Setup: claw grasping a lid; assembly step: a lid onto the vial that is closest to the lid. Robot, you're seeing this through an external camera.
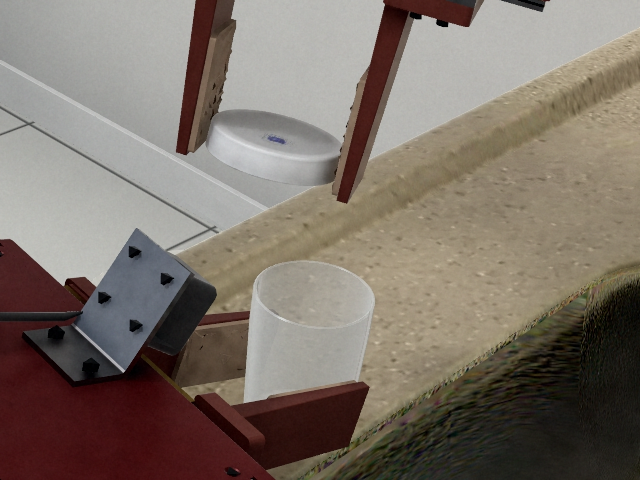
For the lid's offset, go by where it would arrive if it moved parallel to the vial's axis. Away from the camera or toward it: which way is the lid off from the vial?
away
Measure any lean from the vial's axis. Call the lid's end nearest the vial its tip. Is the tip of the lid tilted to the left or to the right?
The tip is tilted to the left.
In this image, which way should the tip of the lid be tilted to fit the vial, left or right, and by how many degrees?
Right, 7 degrees
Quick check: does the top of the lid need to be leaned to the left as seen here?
Yes.
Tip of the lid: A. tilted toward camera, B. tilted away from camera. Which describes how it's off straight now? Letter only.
A
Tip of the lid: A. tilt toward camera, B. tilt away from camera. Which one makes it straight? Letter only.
B
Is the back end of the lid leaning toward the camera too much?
No
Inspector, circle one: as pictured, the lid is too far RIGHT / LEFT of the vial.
Left
